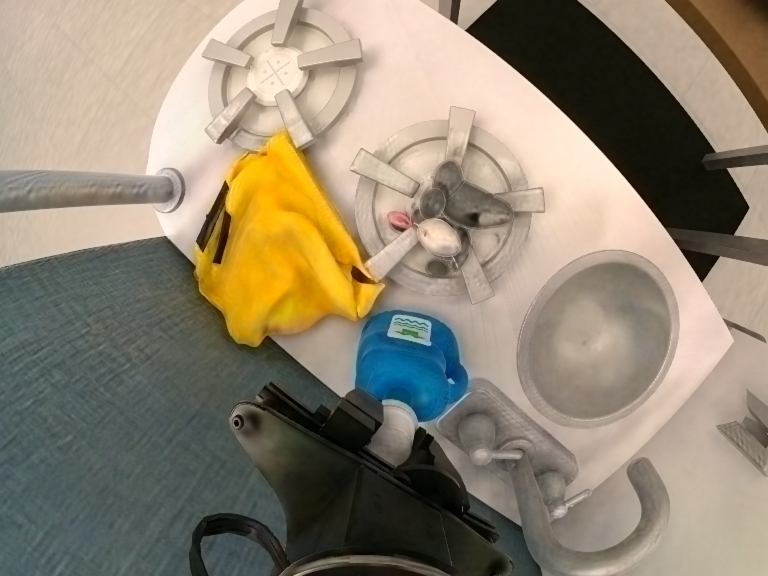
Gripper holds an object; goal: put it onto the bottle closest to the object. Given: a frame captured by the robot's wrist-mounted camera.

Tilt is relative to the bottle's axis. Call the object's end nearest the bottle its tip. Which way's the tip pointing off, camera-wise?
Away from the camera.
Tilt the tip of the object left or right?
Right
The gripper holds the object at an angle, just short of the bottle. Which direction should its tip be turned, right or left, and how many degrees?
Right, 2 degrees
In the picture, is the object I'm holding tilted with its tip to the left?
Yes
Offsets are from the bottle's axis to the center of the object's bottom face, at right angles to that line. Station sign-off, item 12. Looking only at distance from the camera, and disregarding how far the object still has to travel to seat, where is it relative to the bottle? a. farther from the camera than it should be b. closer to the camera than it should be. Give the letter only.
b
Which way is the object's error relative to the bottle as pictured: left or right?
Left
